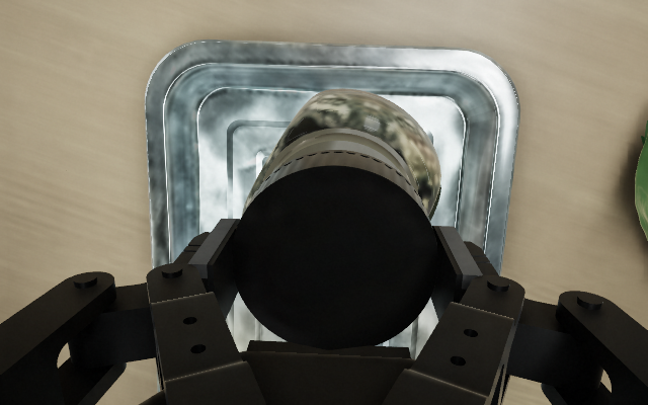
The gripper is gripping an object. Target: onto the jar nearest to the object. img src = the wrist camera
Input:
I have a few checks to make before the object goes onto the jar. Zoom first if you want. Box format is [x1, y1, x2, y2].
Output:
[210, 110, 500, 400]
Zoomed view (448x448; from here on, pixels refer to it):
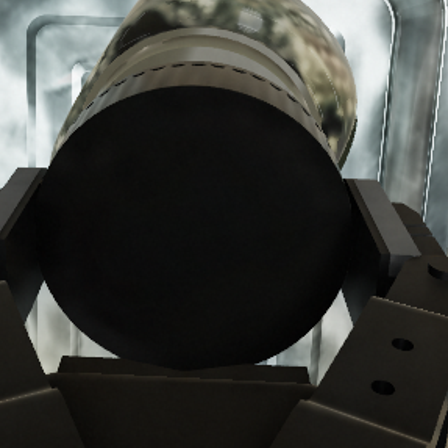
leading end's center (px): (195, 201)
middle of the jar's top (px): (197, 166)
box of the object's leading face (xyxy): [53, 60, 339, 324]
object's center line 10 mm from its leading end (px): (193, 221)
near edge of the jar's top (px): (205, 45)
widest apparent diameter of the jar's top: 237 px
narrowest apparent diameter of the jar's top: 229 px
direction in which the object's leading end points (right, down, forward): [0.05, -0.33, 0.94]
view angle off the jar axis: 14°
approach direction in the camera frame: [0.05, -0.21, 0.98]
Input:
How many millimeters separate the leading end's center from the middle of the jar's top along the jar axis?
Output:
Unclear from nearly end-on: probably 0 to 17 mm. A look from the side would settle it.
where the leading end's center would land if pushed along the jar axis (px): (195, 189)
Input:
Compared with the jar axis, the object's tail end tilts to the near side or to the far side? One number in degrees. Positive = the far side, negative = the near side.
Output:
7
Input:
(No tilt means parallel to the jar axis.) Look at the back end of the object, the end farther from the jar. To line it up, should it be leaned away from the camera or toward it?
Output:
Toward it
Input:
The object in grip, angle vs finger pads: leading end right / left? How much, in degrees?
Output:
0°
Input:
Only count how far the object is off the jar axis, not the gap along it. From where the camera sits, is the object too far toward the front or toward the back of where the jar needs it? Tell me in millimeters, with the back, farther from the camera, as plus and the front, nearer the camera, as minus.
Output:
+6 mm
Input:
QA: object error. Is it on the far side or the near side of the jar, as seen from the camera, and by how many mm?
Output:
Far side, 6 mm
